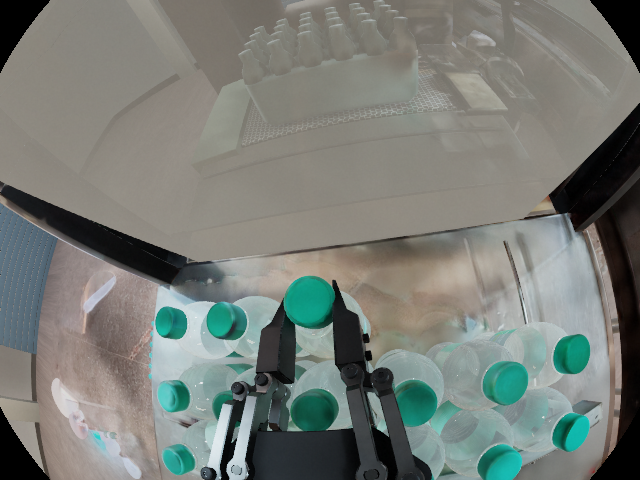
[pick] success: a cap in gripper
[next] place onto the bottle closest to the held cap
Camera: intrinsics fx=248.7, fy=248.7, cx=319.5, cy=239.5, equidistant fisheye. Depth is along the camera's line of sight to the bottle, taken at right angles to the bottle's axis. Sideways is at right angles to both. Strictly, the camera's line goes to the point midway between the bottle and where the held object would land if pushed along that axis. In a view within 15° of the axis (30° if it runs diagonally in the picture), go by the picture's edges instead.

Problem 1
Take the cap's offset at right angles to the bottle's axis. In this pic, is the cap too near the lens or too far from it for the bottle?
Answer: Too near
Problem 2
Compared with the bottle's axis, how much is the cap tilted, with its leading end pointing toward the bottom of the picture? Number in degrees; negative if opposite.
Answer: -1
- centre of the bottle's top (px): [307, 315]
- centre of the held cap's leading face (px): [315, 305]
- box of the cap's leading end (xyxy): [292, 281, 339, 329]
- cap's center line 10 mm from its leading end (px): [311, 302]
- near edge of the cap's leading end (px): [337, 315]
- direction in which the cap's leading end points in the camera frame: [0.24, 0.39, 0.89]
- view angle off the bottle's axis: 18 degrees
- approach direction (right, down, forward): [0.24, 0.40, 0.88]
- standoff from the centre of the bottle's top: 15.5 mm
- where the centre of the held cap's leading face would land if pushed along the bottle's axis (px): [321, 308]
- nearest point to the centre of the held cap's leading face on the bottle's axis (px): [300, 312]
